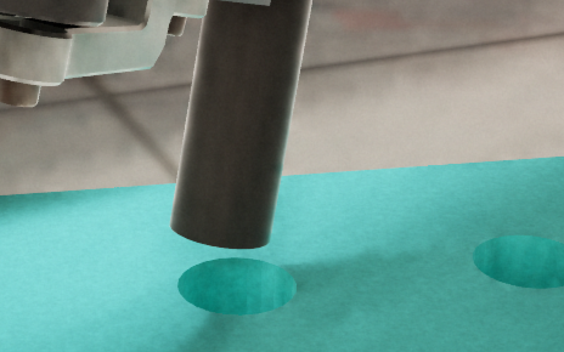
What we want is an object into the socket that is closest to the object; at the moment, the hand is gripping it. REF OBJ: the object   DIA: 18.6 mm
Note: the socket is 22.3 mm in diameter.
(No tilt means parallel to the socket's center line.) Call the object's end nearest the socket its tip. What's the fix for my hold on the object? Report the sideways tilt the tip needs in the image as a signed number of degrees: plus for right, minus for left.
8°

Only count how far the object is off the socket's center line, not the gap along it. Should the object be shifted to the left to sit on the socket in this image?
No

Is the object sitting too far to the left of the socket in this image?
Yes

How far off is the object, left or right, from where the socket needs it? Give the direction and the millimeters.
3.4 mm left

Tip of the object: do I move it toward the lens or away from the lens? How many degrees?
Away from the lens, 10°

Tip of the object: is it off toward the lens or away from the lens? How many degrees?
Toward the lens, 10°

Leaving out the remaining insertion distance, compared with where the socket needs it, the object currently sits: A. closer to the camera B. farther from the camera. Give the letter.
A
